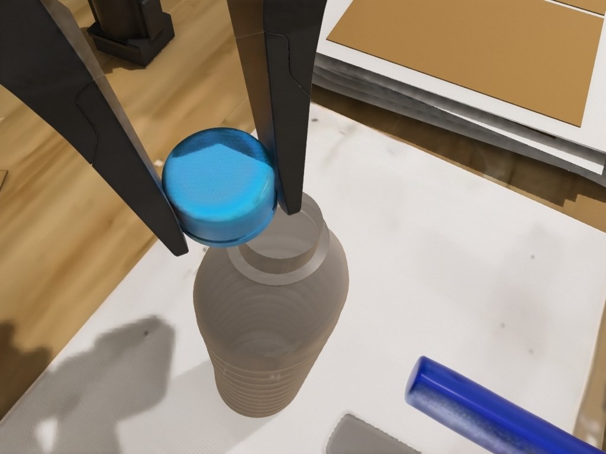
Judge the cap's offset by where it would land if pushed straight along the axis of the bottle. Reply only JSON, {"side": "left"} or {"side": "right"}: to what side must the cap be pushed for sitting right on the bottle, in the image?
{"side": "right"}
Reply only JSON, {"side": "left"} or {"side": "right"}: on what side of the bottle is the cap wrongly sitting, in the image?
{"side": "left"}
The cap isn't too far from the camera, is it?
Yes, it is.
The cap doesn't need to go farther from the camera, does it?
No, it doesn't.
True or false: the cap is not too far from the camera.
False
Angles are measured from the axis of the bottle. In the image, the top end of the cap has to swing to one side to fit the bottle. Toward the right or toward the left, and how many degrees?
Toward the right, 3°
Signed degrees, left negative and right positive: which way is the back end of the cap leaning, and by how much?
-3°
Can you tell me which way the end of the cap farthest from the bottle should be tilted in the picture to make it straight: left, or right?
Right
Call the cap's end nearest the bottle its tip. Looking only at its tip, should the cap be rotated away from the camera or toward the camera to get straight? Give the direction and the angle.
Toward the camera, 5°
